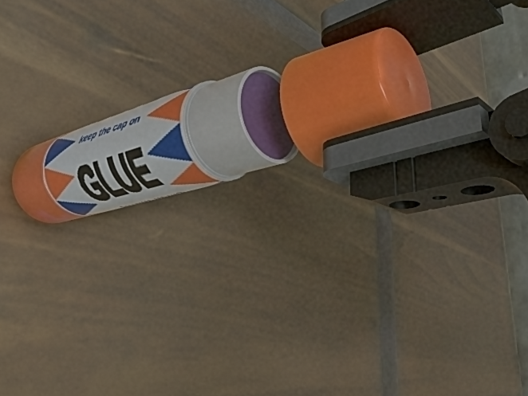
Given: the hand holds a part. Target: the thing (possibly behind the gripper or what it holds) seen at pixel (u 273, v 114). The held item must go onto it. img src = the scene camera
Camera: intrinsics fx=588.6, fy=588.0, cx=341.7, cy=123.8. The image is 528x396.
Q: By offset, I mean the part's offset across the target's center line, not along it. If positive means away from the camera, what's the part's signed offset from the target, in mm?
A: +0.7 mm
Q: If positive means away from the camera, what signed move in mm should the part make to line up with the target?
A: -0.7 mm
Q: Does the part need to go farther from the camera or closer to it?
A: Closer to the camera, by 0.7 mm.
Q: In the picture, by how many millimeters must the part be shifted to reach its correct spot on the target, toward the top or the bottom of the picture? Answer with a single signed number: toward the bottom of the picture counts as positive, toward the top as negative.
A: -2.4 mm
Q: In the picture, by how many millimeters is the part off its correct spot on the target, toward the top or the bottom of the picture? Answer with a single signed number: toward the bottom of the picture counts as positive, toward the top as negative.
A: +2.4 mm
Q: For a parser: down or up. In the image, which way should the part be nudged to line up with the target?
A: up
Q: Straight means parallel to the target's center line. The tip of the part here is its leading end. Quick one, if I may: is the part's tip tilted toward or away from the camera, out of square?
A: Toward
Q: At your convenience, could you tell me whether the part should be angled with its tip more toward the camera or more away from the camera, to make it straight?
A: Away
